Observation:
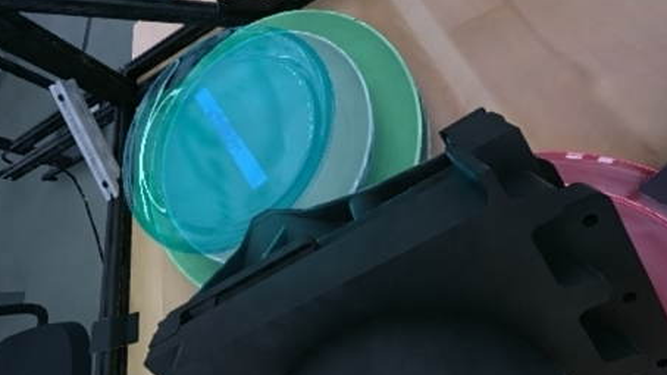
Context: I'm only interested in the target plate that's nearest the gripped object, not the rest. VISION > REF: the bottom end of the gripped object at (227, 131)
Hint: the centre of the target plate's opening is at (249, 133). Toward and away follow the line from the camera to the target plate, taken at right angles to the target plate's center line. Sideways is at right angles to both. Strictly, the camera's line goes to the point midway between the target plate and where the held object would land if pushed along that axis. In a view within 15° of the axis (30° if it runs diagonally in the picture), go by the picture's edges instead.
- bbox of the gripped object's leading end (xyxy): [153, 53, 317, 229]
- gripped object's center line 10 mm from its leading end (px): (219, 125)
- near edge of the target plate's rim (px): (348, 194)
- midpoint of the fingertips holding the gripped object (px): (265, 217)
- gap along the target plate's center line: 42.2 mm
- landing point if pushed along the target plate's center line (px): (258, 150)
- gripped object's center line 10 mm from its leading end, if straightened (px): (218, 126)
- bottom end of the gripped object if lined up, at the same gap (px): (218, 113)

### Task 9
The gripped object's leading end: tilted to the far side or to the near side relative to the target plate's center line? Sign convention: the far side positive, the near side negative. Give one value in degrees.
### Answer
3

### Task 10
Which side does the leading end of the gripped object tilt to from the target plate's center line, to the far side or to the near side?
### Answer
far side

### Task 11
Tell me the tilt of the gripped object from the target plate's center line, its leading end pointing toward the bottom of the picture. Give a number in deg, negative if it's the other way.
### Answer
3

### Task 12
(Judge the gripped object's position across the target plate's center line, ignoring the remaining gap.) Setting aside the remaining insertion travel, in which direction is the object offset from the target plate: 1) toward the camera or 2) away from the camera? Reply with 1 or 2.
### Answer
1

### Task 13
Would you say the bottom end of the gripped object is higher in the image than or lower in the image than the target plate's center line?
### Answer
lower
